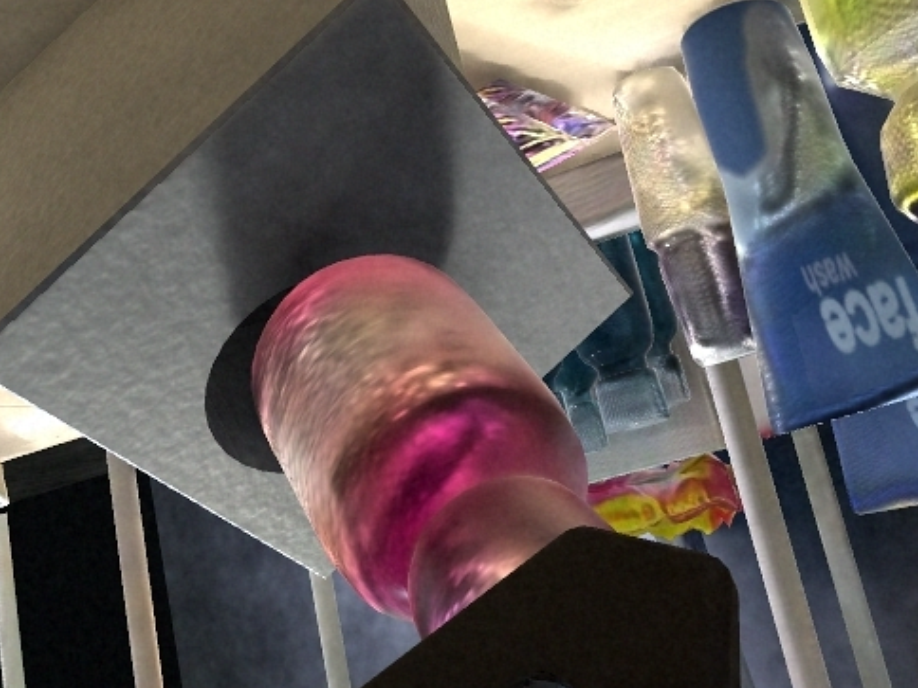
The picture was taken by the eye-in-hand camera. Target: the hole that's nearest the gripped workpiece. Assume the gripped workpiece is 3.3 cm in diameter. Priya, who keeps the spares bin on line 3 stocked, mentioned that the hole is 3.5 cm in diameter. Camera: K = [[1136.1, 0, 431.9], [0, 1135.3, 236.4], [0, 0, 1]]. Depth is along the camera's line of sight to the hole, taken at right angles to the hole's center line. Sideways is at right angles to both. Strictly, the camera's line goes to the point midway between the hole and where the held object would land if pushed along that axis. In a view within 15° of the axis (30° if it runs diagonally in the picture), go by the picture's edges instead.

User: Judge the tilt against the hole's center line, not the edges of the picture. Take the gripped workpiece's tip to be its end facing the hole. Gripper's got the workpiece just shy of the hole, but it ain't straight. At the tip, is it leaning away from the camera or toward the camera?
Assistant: Away
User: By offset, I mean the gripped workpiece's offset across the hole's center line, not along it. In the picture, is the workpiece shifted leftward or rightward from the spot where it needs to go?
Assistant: It's shifted rightward.
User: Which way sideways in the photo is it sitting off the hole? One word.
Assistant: right
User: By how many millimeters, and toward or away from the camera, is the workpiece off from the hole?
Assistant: 2.6 mm toward the camera.
